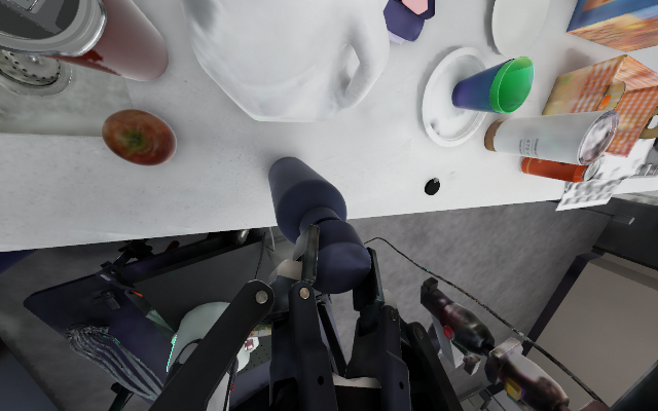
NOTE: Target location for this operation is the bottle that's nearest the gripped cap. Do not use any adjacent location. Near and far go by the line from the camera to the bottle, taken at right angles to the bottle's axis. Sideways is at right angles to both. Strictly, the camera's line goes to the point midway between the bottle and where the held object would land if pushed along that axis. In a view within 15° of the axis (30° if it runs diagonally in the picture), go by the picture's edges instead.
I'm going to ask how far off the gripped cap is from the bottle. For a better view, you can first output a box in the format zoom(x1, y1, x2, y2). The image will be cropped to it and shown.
zoom(260, 160, 370, 270)
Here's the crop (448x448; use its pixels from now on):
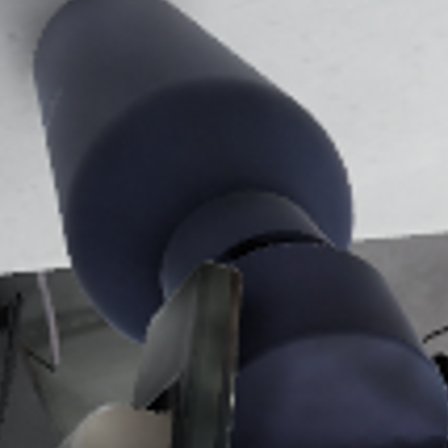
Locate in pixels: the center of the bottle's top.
[272, 315]
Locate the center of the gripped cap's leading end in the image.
[289, 341]
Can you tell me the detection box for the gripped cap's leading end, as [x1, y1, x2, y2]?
[173, 239, 400, 433]
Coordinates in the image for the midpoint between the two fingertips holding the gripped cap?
[312, 334]
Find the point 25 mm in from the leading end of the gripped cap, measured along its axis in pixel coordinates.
[319, 436]
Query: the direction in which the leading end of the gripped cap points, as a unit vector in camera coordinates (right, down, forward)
[-0.18, -0.41, 0.90]
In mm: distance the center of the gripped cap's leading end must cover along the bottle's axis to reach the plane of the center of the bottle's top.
12.3 mm
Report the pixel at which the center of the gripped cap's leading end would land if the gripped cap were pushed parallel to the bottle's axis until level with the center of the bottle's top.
[268, 308]
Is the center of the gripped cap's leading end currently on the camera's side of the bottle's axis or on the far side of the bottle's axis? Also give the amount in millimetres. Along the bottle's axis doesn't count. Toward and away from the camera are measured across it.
Camera's side, 1.8 mm
